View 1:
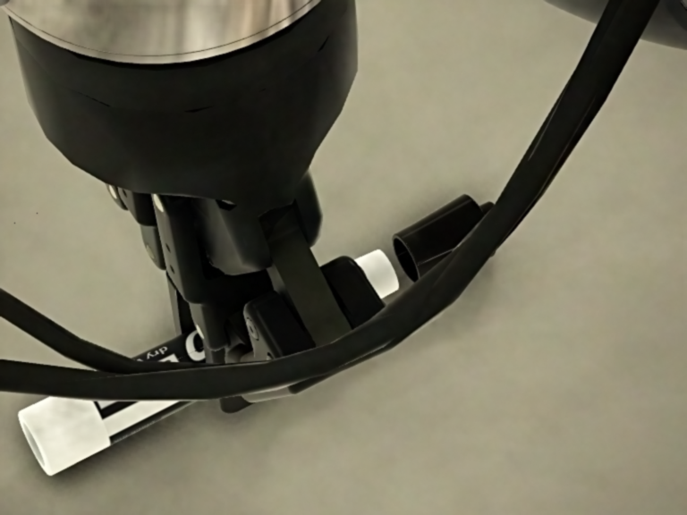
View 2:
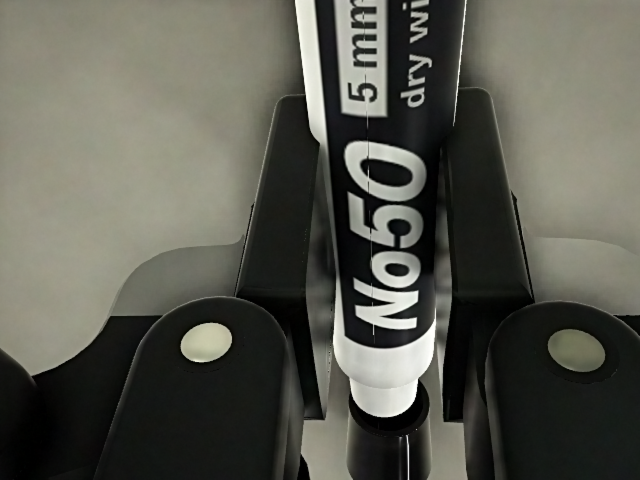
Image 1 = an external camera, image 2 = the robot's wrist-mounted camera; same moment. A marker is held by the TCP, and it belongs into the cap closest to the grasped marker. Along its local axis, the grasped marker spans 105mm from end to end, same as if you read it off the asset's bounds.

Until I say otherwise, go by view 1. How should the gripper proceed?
Shift the marker 1.8 mm away from the camera. Then push it straight in.
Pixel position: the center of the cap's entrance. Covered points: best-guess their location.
(406, 260)
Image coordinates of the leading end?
(387, 269)
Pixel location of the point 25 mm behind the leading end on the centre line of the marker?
(305, 309)
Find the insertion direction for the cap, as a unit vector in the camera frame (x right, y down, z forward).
[0.87, -0.42, 0.25]
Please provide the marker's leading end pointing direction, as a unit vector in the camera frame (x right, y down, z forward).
[0.87, -0.43, 0.25]
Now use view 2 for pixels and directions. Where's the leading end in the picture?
(383, 388)
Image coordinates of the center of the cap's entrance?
(388, 400)
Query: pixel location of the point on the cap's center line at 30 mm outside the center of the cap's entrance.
(389, 296)
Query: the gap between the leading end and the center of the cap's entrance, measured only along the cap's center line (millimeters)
6.3
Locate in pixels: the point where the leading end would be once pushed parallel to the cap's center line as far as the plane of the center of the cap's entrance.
(383, 406)
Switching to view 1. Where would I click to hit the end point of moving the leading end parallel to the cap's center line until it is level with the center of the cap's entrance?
(407, 259)
